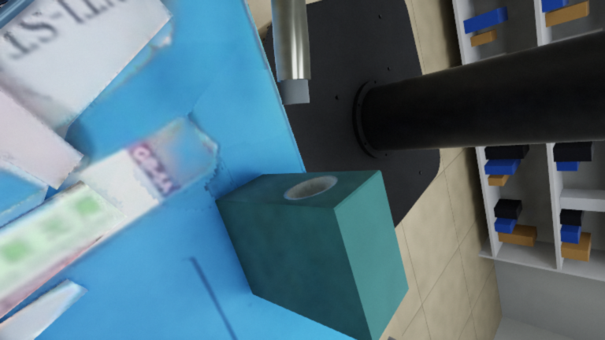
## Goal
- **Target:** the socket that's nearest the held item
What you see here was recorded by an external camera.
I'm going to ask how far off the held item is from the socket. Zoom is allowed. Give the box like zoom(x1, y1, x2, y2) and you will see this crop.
zoom(160, 0, 480, 320)
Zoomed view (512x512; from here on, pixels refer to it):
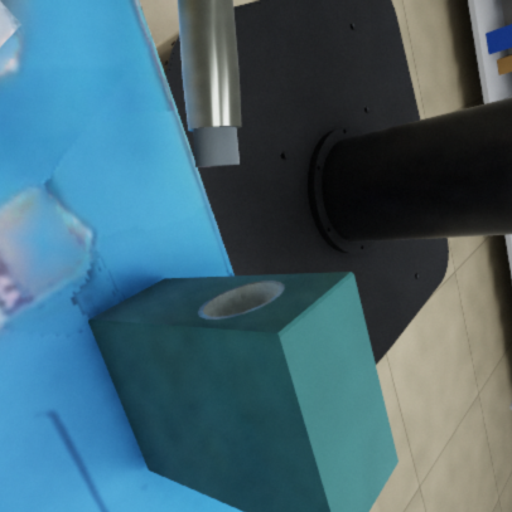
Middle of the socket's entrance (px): (241, 298)
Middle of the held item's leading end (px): (217, 165)
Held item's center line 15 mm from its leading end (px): (210, 71)
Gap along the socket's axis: 25 mm
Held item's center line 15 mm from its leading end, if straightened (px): (190, 74)
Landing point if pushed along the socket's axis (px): (257, 299)
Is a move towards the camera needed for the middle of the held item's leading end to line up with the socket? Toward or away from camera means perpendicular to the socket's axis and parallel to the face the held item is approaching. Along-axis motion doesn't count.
No
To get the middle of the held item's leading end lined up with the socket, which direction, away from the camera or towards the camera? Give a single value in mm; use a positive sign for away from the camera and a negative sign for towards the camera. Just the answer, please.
3
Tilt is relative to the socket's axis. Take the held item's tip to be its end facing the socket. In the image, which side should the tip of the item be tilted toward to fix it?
Right
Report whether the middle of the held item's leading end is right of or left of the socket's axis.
Right
